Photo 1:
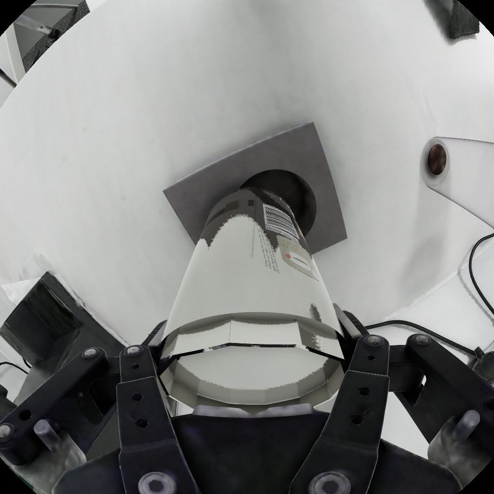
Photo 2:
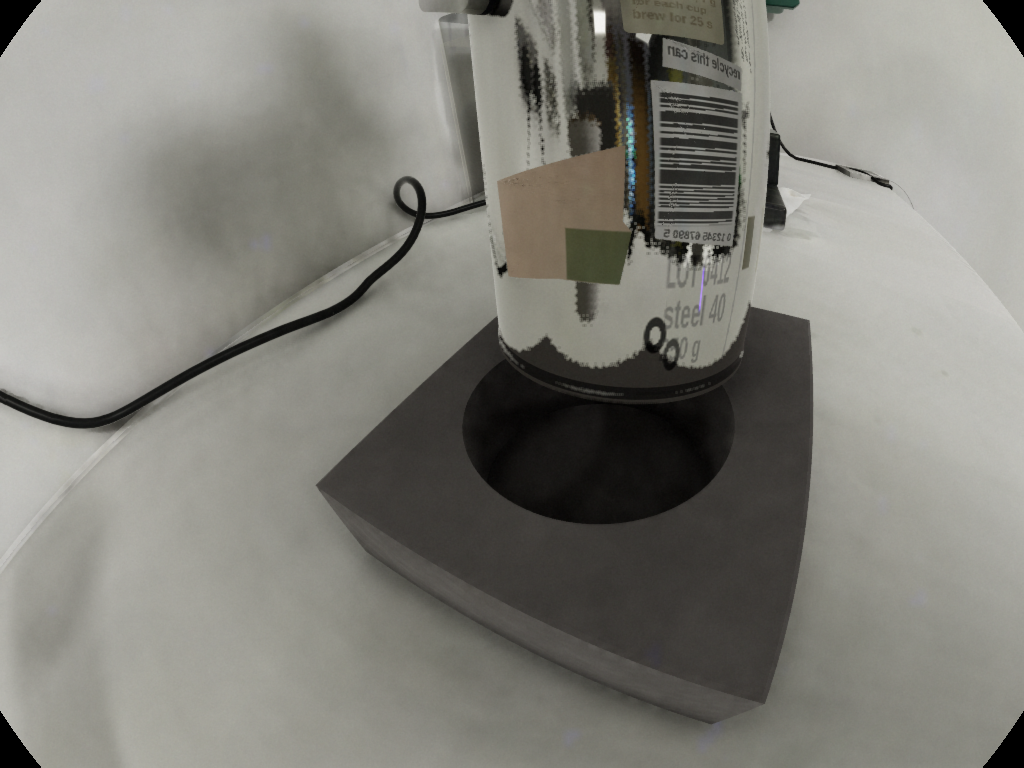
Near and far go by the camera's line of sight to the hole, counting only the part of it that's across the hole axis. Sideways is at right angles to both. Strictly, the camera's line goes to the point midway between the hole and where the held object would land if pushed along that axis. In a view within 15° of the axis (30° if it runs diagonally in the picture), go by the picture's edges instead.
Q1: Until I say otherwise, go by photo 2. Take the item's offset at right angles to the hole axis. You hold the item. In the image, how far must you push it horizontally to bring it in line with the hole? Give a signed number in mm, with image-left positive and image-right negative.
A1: +6.6 mm
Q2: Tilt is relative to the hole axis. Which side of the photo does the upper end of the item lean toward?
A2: The right.
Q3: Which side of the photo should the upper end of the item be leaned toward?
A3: The left.
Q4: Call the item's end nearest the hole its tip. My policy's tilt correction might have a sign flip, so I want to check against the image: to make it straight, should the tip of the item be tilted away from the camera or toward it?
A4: The tip should be tilted away from the camera.
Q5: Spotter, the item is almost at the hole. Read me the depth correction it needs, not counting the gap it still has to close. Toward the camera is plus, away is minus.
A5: +23.5 mm
